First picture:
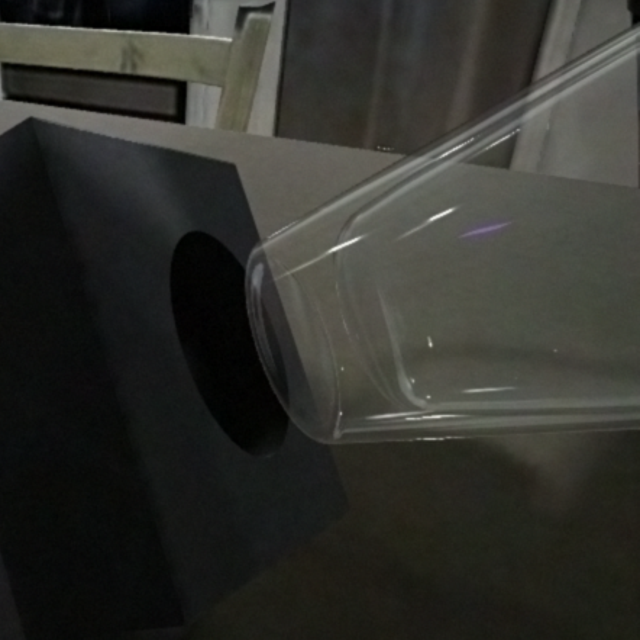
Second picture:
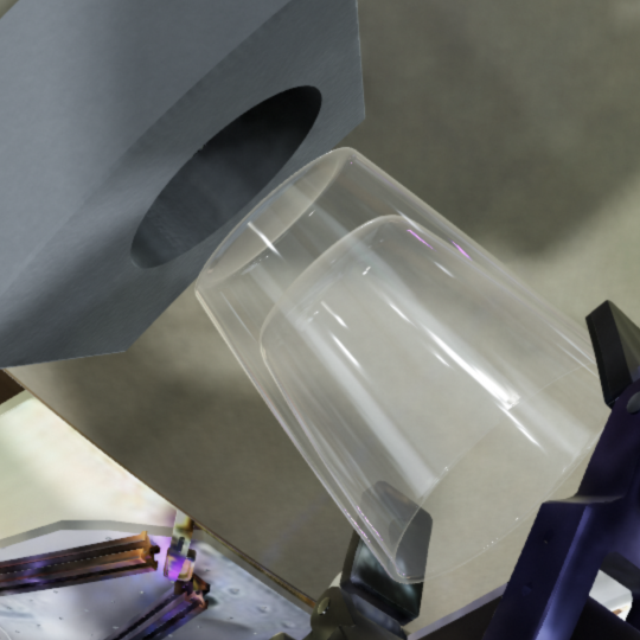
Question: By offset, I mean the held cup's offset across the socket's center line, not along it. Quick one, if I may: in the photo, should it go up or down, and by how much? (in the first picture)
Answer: Up, 4.2 mm
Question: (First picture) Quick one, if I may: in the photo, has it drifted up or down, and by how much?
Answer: Down, 4.2 mm
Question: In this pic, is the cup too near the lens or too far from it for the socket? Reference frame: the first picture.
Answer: Too far
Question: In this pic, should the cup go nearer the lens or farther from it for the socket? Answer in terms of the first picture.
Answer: Nearer
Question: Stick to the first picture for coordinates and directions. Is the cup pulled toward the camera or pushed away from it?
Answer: pushed
